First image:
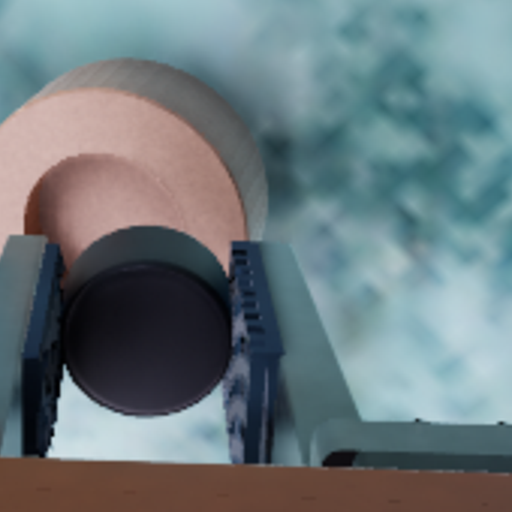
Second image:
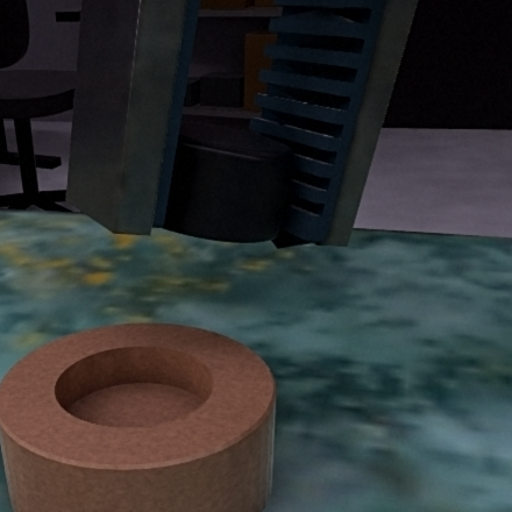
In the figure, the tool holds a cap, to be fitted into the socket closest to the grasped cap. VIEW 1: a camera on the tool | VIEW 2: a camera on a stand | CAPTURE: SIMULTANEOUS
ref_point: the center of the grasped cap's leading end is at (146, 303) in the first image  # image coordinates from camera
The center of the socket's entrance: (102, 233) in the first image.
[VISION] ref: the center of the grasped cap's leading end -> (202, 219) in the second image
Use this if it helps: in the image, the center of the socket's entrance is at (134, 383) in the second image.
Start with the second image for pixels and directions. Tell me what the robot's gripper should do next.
Swing the cap's tail end 13° to the left and 5° toward the viewer, pivoting on its leading end. Move the cap 13 mm to the left and 7 mm toward the viewer. Then slide it straight in.
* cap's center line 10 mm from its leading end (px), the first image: (146, 332)
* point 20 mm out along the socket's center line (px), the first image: (69, 277)
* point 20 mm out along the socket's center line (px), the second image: (127, 281)
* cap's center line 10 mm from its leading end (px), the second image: (214, 159)
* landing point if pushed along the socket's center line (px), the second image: (203, 362)
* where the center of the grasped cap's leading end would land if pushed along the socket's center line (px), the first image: (185, 238)
